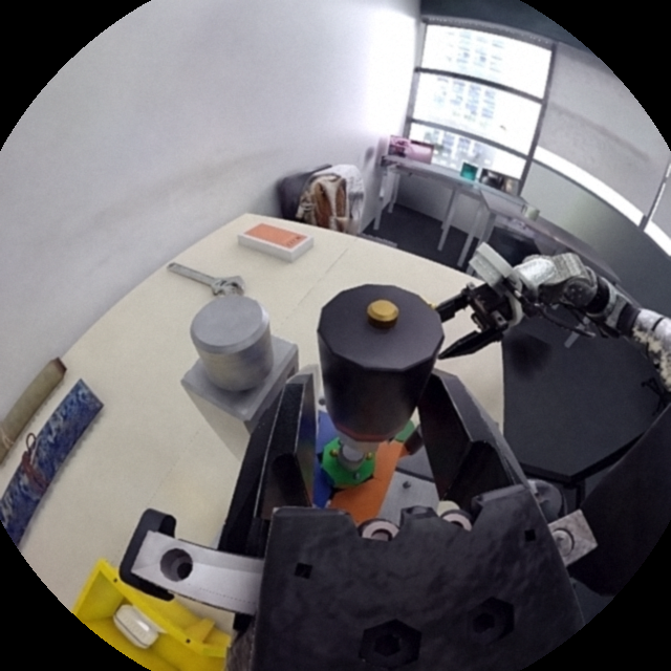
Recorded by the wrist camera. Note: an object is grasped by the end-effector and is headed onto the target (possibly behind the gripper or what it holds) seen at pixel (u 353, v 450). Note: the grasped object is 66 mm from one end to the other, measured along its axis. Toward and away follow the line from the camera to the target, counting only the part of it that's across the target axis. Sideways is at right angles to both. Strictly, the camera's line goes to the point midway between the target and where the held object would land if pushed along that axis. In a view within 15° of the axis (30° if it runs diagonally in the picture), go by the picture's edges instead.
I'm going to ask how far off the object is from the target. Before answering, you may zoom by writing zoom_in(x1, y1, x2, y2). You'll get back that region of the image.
zoom_in(280, 350, 420, 490)
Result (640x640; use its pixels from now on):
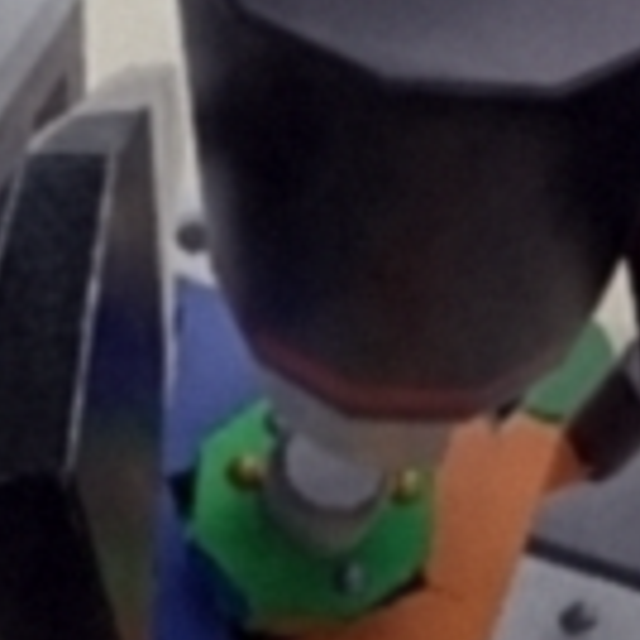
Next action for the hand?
Swing the object's rear end 7 degrees to the right, pivoting on its lower end. Move the object 7 mm toward the viewer. Then guide it straight on.
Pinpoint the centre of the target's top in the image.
(334, 460)
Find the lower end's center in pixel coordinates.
(397, 328)
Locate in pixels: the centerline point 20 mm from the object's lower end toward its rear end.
(413, 227)
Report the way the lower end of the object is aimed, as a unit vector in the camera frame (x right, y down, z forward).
[0.03, 0.70, 0.72]
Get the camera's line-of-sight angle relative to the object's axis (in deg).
26
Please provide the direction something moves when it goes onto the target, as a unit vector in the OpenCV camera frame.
[-0.09, 0.68, 0.73]
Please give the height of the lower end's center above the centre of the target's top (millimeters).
23
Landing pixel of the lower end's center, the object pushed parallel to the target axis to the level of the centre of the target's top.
(358, 410)
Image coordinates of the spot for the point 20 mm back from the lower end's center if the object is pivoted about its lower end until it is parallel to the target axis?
(442, 231)
